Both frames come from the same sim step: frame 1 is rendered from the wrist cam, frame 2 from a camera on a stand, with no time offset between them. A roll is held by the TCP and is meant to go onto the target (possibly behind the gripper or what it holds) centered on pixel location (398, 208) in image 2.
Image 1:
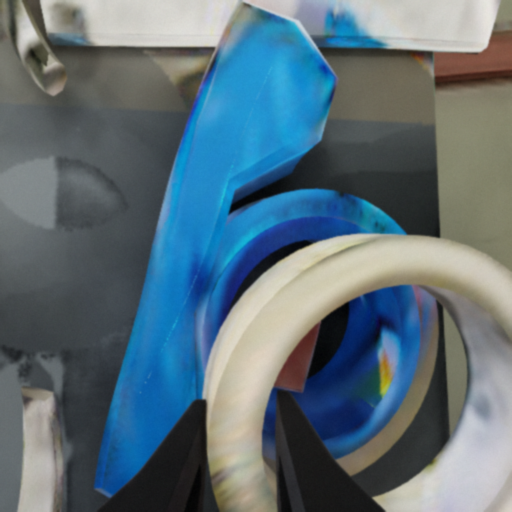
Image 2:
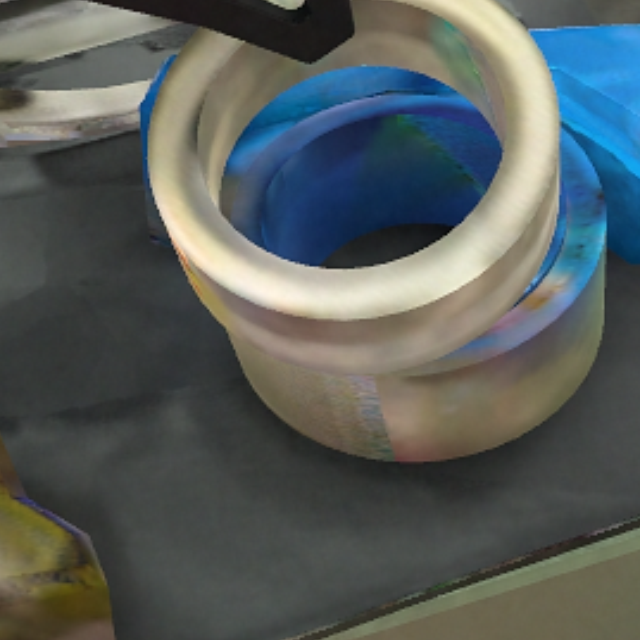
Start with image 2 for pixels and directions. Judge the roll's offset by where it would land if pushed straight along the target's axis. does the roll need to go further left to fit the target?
no
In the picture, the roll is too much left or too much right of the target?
Too much left
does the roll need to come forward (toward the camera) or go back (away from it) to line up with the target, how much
back, 11.1 mm
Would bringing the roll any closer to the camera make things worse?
Yes
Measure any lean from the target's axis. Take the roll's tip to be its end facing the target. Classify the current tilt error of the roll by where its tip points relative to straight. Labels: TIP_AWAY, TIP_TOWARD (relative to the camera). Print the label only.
TIP_AWAY
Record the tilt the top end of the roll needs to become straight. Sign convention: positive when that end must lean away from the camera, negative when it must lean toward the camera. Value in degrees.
6°
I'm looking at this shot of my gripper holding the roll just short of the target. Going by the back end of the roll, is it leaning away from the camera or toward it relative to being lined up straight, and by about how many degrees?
Toward the camera, 6°
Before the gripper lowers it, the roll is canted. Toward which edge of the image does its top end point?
Left
